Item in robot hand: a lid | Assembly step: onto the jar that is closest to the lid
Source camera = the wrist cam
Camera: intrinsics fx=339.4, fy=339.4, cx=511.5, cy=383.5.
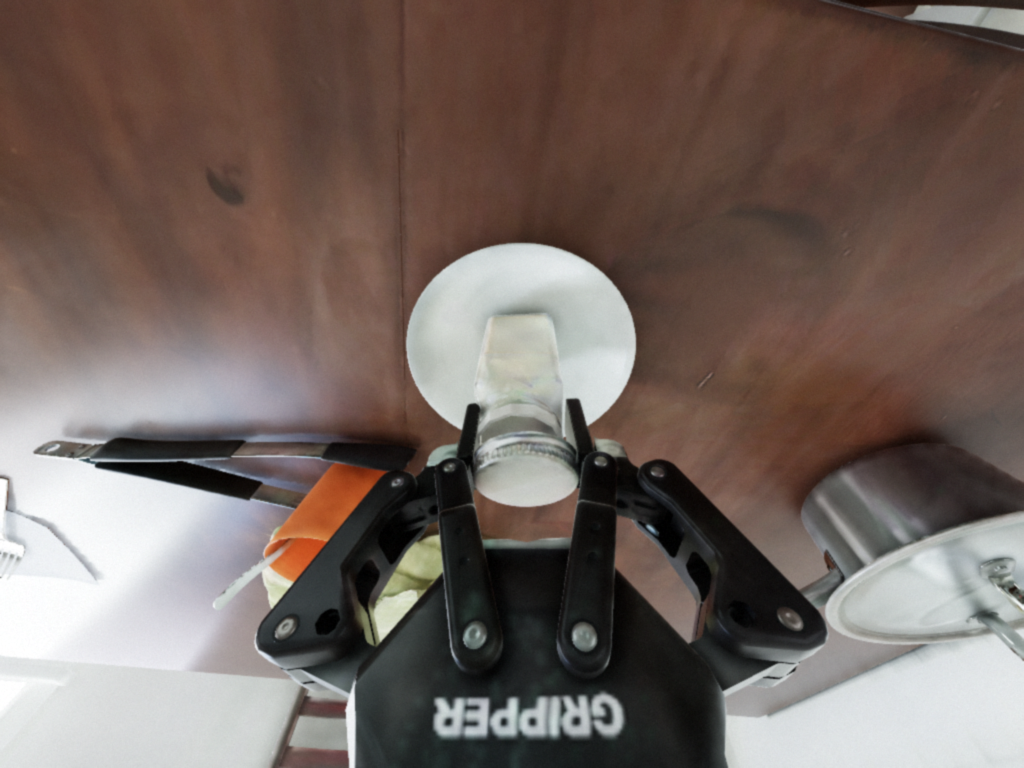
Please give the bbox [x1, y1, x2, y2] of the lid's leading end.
[473, 429, 578, 488]

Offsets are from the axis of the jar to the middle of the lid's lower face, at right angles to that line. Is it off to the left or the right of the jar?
right

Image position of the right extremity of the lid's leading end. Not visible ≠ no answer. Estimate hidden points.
(578, 462)

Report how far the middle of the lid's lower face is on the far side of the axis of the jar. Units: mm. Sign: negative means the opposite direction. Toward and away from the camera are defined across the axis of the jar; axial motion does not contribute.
1.6

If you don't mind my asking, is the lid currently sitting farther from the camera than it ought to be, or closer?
farther

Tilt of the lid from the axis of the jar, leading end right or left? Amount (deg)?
left, 0.1 degrees

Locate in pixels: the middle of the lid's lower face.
(525, 462)

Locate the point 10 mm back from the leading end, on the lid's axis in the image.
(525, 483)

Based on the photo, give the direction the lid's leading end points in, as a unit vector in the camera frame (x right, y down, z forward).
[0.02, -0.71, 0.71]

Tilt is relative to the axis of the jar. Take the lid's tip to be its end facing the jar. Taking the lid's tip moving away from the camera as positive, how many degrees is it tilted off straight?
-10.5°

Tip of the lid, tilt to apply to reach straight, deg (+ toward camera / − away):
-10.5°

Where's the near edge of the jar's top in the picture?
(519, 412)

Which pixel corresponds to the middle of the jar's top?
(519, 446)

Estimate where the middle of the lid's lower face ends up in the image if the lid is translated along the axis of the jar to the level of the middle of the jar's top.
(525, 449)

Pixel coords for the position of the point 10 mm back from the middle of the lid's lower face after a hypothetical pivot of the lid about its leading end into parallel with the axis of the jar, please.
(525, 481)
